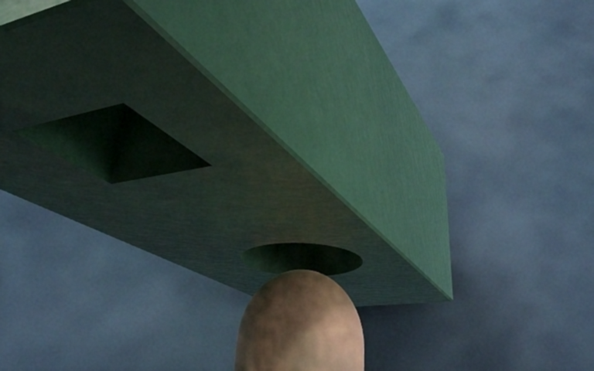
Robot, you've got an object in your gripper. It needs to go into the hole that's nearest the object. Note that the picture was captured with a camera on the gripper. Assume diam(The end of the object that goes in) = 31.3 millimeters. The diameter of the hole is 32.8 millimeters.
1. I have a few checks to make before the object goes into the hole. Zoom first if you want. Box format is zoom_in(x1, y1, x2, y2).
zoom_in(190, 101, 460, 371)
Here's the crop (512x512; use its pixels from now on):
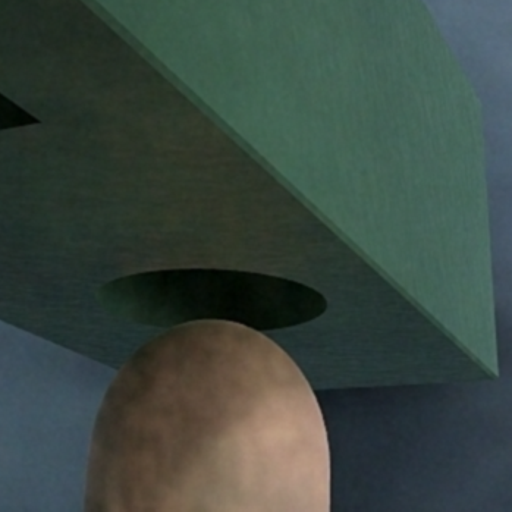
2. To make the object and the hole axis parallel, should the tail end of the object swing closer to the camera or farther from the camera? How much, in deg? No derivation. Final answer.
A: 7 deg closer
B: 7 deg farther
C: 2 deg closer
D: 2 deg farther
B
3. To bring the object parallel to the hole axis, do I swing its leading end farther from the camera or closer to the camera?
closer
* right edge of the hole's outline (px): x=326, y=307
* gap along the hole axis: 0.41 cm
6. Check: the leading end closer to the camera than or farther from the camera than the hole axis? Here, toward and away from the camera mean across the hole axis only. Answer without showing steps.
closer
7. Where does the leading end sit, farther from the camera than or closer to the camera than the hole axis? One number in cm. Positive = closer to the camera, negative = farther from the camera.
+0.34
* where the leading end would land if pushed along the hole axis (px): x=216, y=297
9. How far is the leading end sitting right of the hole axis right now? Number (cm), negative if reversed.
+0.07
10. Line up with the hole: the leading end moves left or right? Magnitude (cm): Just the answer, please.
0.07 cm left
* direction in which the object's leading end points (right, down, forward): [0.06, -0.87, 0.49]
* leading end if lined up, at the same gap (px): x=210, y=331
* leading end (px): x=215, y=325
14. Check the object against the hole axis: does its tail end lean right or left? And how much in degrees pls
1 deg left
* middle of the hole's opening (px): x=211, y=303
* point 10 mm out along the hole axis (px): x=208, y=373
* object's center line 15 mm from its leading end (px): x=209, y=433
